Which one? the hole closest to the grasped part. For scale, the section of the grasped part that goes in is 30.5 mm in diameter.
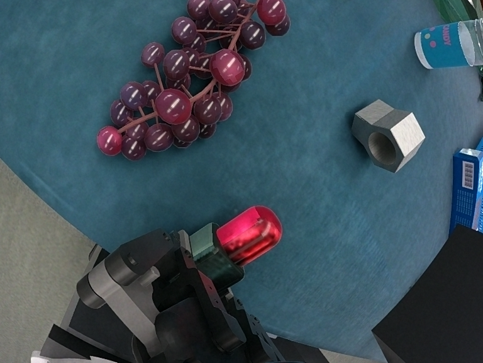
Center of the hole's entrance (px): (381, 148)
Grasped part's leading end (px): (277, 217)
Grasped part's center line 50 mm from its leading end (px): (216, 256)
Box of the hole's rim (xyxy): [368, 132, 396, 164]
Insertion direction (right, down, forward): [0.85, -0.51, 0.14]
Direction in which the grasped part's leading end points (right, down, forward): [0.82, -0.57, -0.07]
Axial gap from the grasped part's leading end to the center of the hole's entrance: 111 mm
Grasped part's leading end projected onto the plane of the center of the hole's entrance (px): (383, 140)

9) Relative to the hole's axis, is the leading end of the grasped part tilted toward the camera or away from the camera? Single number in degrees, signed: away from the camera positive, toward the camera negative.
-12

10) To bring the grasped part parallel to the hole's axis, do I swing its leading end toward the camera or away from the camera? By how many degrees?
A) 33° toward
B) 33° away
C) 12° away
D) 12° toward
C

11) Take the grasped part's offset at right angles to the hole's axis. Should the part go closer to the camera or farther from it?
Farther
